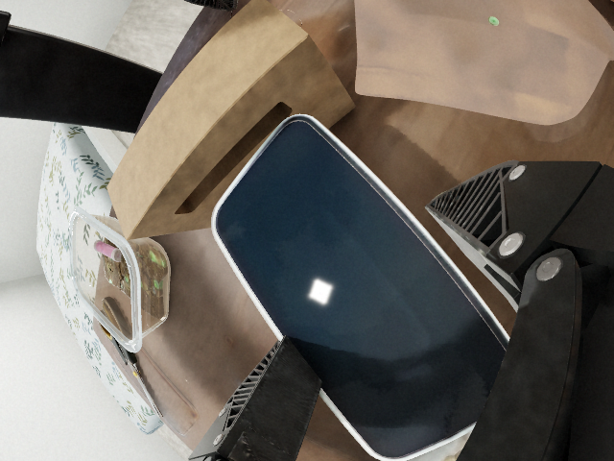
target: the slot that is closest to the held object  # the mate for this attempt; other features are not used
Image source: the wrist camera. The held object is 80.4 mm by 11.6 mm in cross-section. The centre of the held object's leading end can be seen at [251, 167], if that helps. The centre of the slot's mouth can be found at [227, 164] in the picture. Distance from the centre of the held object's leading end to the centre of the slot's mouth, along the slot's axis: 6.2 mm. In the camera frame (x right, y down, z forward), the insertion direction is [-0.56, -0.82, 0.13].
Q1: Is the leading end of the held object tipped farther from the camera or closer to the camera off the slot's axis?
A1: farther

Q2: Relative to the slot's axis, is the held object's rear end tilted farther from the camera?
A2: no

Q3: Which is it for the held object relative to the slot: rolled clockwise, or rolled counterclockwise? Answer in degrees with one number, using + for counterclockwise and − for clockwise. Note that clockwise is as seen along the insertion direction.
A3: +1

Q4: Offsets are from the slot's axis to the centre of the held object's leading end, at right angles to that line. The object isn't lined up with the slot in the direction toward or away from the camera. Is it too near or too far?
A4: Too far

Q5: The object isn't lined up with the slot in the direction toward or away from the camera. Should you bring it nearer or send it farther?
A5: Nearer
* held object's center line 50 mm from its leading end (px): [307, 241]
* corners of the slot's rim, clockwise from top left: [280, 100], [294, 110], [191, 213], [173, 214]
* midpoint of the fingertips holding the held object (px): [365, 293]
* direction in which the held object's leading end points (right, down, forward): [-0.58, -0.74, 0.34]
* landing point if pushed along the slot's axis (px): [245, 158]
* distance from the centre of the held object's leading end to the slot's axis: 1.06 cm
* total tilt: 13°
